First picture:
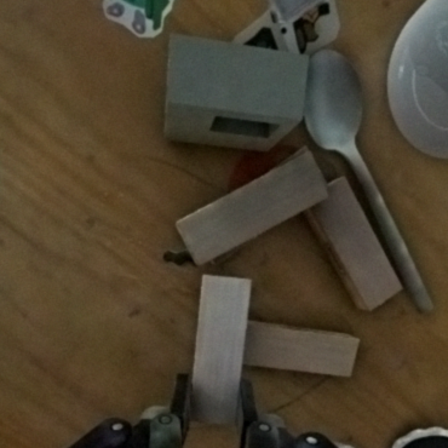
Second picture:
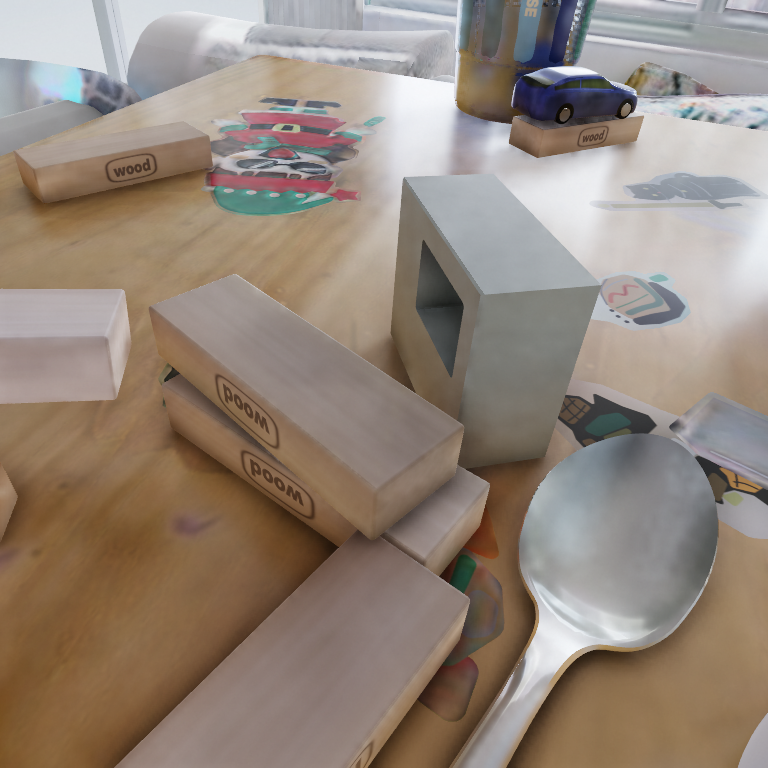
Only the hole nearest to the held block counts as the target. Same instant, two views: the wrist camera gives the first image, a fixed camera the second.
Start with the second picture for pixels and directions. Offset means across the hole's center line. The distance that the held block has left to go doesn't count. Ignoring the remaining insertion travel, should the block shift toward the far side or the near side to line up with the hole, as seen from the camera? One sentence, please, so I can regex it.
It should shift toward the near side.
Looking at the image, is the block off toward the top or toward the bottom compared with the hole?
It's off toward the bottom of the image.
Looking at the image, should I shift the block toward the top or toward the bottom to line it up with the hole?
Shift it toward the top of the image.
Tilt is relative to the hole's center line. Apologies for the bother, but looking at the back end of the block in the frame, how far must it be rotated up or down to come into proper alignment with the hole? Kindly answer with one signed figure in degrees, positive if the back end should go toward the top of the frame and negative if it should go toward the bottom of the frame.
-4°
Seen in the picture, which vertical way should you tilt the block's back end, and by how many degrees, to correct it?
Down, 4°
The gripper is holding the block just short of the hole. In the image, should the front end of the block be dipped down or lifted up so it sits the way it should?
up
